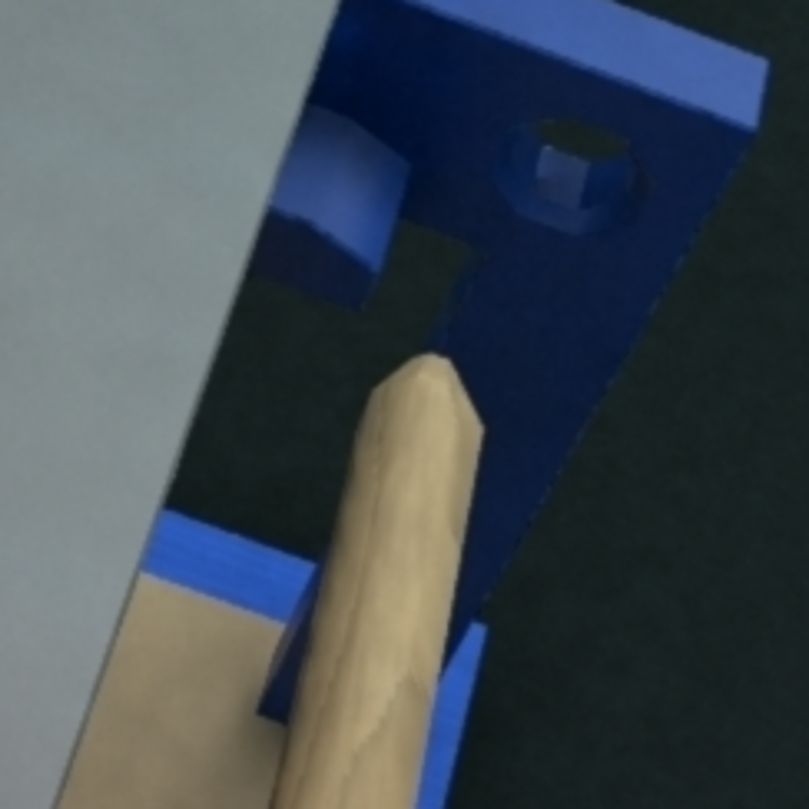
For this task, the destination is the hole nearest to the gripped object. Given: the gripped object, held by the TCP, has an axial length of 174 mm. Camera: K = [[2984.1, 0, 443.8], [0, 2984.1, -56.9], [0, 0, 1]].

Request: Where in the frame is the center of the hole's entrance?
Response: (570, 175)
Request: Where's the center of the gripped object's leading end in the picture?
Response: (431, 371)
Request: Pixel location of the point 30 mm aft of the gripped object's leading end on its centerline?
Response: (368, 678)
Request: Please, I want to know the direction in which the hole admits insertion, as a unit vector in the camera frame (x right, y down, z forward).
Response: [0.21, -0.66, 0.72]
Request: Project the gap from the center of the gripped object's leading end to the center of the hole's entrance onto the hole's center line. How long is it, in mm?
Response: 22.2 mm
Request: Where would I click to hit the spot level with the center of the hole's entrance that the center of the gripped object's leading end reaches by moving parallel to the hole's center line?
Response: (495, 146)
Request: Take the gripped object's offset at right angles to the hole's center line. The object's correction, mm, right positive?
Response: 6.1 mm
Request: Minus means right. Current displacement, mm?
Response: 6.1 mm
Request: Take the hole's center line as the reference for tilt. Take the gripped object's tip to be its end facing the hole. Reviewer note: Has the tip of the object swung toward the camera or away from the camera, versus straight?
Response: The tip has swung 12.3° away from the camera.
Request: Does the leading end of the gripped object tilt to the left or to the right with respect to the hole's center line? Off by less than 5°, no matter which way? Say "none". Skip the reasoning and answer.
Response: none
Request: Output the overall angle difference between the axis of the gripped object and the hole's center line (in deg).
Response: 12.6°
